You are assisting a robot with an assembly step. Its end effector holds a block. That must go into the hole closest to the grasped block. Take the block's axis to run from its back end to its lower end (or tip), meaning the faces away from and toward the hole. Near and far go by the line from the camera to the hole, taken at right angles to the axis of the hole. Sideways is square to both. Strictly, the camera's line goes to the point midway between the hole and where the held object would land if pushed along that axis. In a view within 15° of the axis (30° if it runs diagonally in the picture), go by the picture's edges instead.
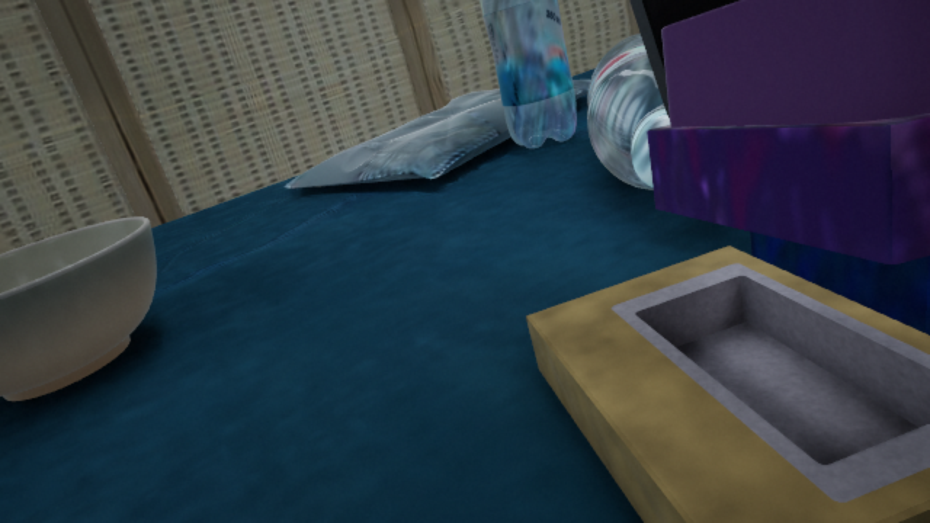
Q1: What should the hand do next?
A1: Tilt the block's back end 8° nearer to the camera, pivoting on its lower end. Shift the block 8 mm to the left. Then push it straight in.
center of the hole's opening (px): [772, 346]
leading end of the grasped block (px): [813, 211]
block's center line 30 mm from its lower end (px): [807, 45]
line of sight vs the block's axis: 76°
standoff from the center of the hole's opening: 31 mm
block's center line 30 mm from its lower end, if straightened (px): [807, 46]
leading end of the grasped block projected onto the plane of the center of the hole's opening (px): [818, 349]
